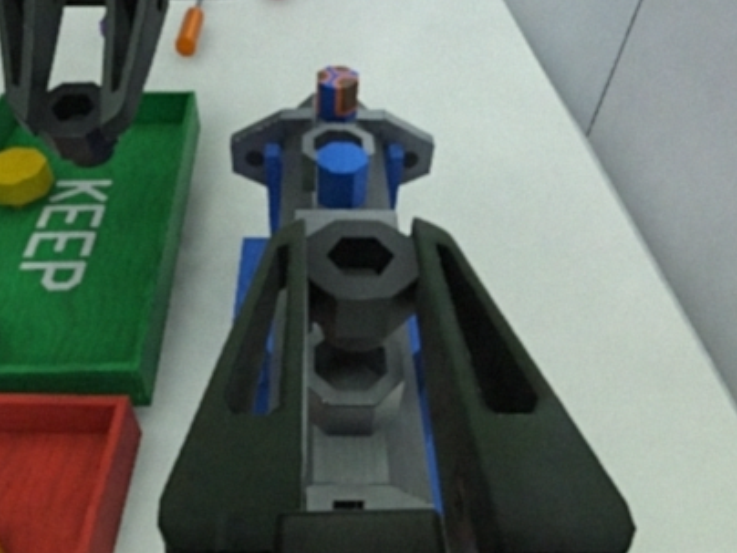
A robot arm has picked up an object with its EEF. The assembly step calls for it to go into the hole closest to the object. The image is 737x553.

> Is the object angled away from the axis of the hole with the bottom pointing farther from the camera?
No
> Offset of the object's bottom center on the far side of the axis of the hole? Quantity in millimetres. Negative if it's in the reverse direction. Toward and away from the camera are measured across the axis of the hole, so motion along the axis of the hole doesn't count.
0
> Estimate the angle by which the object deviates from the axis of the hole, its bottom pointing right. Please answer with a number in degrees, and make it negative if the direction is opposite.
1
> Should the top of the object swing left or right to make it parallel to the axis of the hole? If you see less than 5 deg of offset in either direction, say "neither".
neither
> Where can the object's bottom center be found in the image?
(355, 324)
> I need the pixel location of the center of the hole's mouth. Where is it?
(350, 359)
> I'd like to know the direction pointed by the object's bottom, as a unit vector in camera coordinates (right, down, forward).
[0.00, 0.75, 0.66]
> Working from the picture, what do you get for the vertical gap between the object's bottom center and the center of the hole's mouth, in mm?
14 mm
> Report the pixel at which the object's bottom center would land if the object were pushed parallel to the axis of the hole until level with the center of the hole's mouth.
(352, 358)
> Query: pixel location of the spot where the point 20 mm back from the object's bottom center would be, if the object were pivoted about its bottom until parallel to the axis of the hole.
(361, 263)
